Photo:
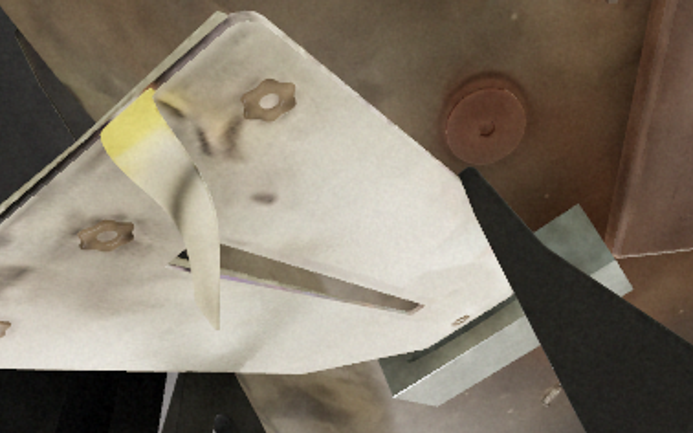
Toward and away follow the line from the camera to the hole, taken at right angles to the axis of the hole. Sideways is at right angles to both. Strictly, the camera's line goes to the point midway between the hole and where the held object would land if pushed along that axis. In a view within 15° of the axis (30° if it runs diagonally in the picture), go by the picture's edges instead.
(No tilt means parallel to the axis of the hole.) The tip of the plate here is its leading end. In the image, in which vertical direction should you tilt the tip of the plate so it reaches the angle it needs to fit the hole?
Down
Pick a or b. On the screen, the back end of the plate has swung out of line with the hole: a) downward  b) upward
a
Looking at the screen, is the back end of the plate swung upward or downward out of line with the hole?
downward
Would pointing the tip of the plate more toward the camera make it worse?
No
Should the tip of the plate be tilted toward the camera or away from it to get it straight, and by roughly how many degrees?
Toward the camera, 7°
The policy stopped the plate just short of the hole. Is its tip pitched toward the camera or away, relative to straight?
Its tip is pitched away from the camera.
